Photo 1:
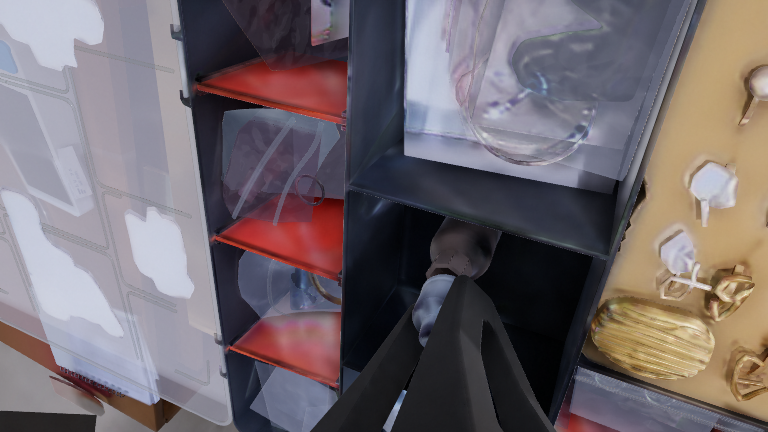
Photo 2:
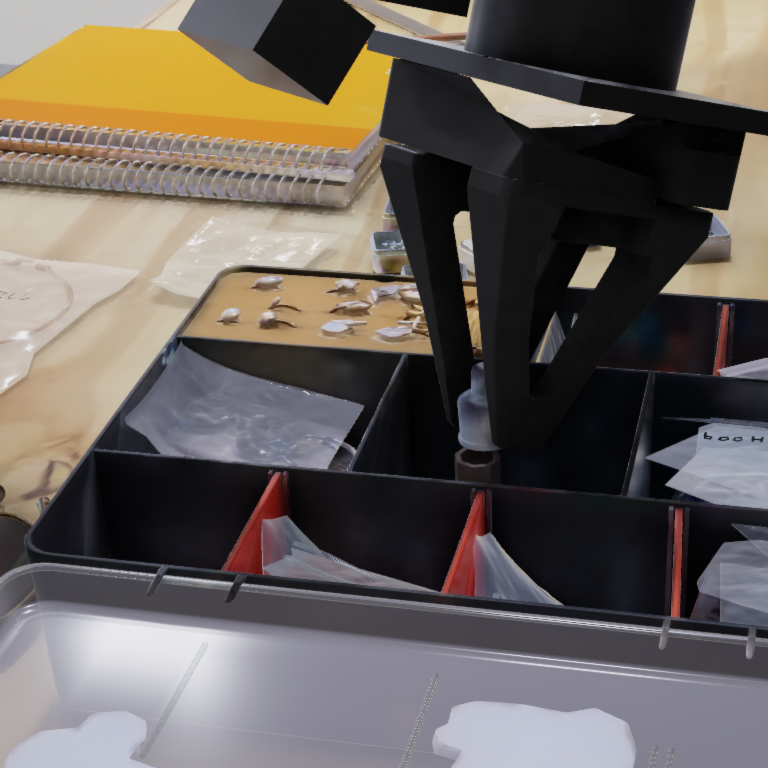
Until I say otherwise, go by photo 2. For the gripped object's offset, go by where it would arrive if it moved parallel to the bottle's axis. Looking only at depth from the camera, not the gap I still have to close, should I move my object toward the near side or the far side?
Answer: Toward the near side.
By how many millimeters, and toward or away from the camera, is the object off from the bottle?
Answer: 2 mm away from the camera.
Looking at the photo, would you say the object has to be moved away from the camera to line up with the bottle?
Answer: No
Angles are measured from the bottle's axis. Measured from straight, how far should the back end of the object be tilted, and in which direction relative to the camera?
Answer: 3.9°, toward the camera
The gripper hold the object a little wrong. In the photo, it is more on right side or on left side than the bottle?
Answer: Right side
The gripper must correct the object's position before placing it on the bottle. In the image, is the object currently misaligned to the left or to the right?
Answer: To the right
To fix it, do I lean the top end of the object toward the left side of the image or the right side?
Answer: Right side
